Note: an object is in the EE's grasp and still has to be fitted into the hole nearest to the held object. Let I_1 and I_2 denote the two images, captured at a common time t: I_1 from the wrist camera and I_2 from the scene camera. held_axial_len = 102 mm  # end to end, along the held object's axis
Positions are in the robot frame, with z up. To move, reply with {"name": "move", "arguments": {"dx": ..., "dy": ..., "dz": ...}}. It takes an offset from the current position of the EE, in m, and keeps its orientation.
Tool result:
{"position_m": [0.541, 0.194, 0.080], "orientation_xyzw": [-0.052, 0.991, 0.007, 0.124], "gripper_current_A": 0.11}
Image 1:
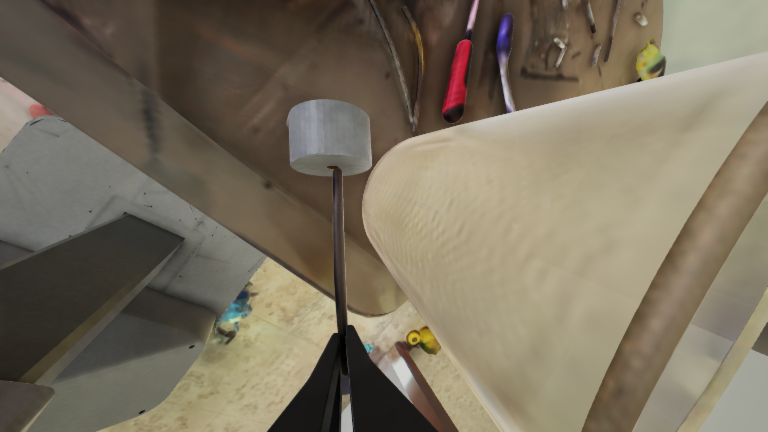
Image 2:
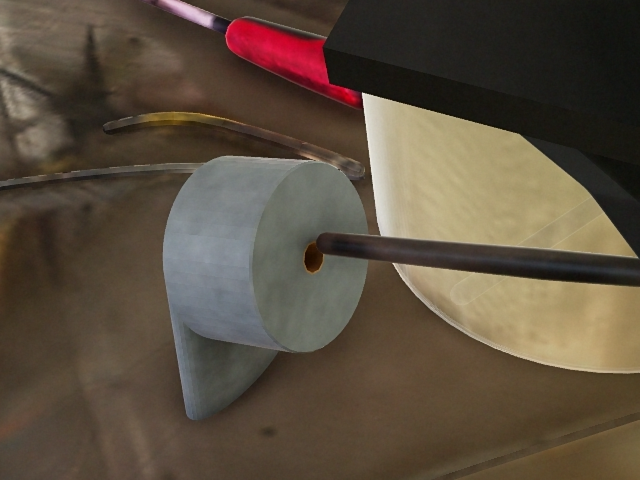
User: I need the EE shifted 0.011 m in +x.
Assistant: {"name": "move", "arguments": {"dx": 0.011, "dy": 0.000, "dz": 0.000}}
